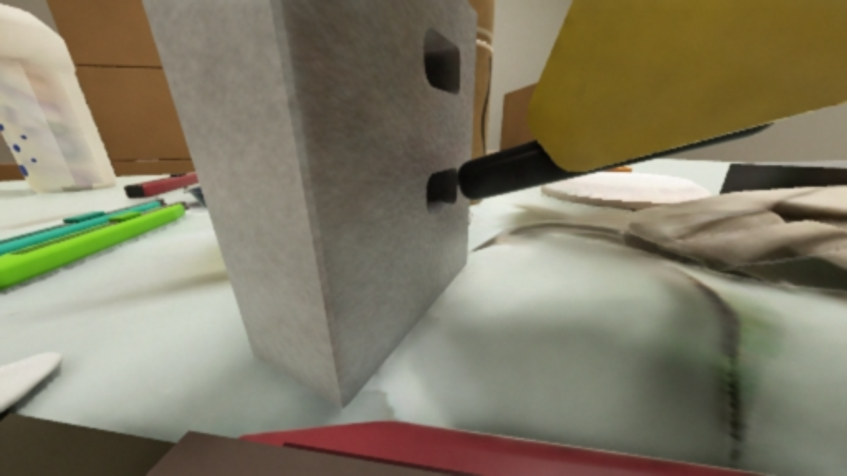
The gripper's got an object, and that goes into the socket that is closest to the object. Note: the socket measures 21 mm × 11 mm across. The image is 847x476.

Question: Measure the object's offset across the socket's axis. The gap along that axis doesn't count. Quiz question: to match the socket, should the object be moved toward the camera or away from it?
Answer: Toward it
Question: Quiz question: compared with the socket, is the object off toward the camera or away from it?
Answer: Away from it
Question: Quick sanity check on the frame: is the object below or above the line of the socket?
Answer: Above
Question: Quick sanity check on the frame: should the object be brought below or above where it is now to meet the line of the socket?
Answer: Below
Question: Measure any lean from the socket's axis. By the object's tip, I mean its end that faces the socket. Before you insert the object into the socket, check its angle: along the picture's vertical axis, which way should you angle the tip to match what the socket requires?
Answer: Up
